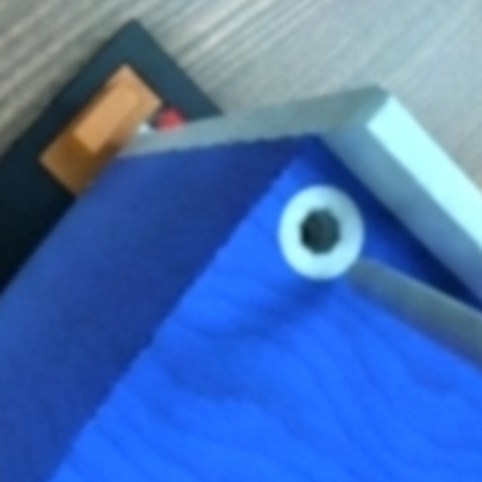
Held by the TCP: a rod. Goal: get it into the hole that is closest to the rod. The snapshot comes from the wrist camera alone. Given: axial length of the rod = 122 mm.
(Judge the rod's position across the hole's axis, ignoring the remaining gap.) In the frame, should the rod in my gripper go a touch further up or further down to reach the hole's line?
up
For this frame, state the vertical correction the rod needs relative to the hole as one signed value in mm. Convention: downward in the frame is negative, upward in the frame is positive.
+6.6 mm
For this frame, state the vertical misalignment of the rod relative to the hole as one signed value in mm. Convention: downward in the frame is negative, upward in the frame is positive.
-6.6 mm
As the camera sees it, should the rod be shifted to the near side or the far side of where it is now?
the near side
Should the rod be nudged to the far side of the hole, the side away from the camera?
No
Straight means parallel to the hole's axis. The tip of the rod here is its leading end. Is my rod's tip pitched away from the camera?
Yes.
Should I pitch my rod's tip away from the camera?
No.
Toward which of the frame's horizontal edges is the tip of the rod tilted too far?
Toward the top edge
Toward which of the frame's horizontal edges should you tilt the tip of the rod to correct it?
Toward the bottom edge
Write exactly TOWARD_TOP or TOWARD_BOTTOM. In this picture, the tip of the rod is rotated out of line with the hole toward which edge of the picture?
TOWARD_TOP
